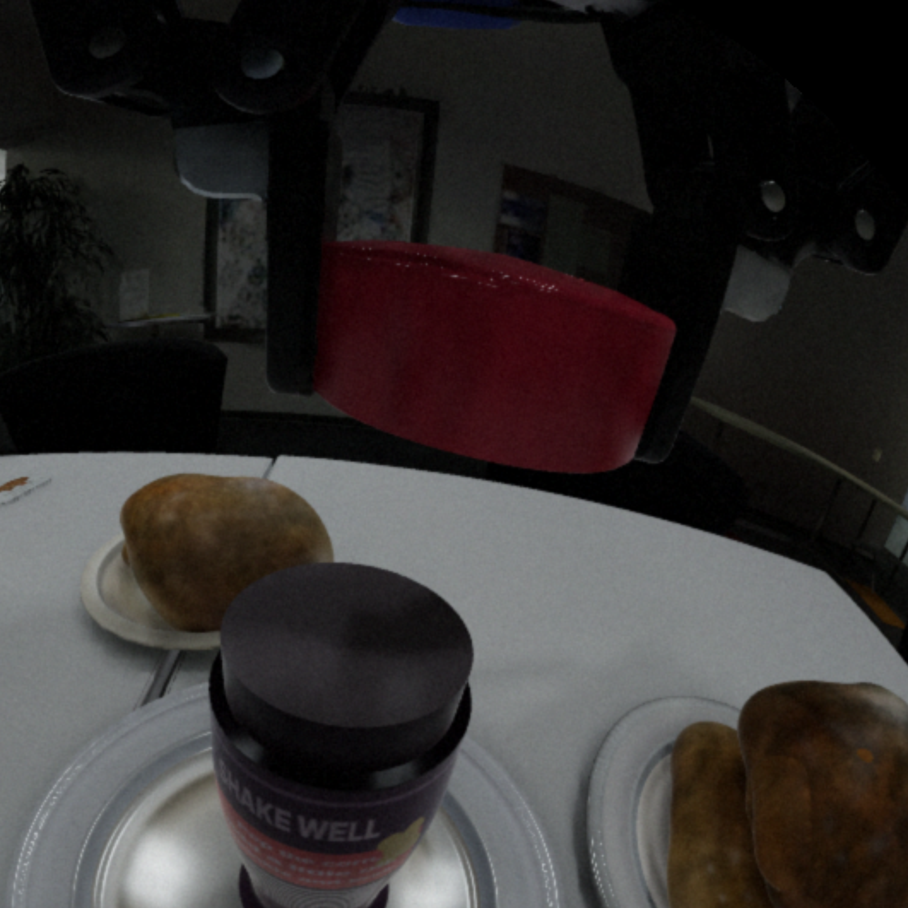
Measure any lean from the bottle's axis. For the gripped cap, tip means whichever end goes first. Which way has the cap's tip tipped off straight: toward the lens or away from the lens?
Away from the lens, by 7°.
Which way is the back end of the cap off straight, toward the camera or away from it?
Toward the camera, by 7°.
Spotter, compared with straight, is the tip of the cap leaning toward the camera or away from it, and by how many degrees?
Away from the camera, 7°
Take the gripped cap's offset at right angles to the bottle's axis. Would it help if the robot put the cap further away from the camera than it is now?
No
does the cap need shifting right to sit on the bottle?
no
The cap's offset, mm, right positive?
13.6 mm
